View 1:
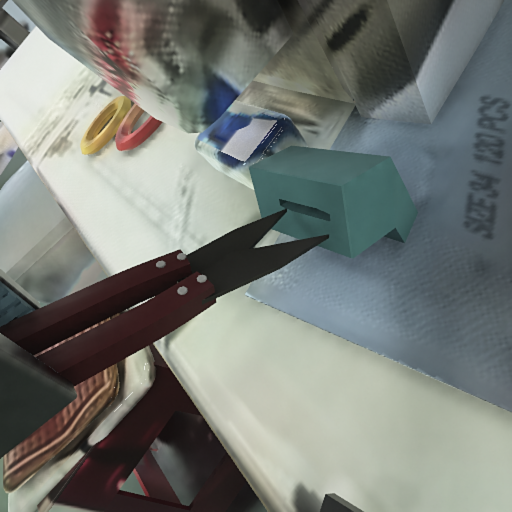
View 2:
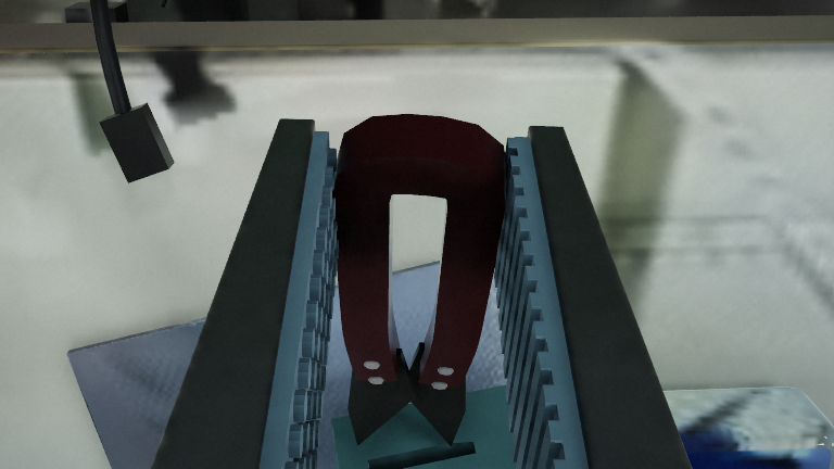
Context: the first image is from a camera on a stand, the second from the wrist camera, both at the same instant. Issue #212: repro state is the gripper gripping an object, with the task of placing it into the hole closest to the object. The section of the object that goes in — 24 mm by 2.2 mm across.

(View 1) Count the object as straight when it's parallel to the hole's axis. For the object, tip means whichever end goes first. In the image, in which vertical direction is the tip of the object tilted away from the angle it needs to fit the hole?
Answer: Down
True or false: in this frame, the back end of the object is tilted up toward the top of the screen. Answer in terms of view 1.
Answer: True
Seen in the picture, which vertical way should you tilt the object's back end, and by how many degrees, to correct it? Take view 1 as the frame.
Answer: Down, 5°
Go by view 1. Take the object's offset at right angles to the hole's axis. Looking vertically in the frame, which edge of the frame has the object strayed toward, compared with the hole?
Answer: The bottom edge
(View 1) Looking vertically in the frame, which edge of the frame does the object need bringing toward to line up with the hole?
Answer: The top edge
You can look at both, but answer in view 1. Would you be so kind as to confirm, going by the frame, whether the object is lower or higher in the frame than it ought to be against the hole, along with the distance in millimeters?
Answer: Lower, 5 mm
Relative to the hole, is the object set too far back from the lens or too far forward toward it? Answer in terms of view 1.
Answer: Too far forward toward the lens, 1 mm.
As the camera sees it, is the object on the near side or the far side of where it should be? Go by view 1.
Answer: the near side
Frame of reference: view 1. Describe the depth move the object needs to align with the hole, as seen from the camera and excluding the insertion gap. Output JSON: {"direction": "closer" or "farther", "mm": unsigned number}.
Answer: {"direction": "farther", "mm": 1}
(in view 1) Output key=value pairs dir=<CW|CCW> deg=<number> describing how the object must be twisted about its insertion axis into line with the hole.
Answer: dir=CCW deg=10
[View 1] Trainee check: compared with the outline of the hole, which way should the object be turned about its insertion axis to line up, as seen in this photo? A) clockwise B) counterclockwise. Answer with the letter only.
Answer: B
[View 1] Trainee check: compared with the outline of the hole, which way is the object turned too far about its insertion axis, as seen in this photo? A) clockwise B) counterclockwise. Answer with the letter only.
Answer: A
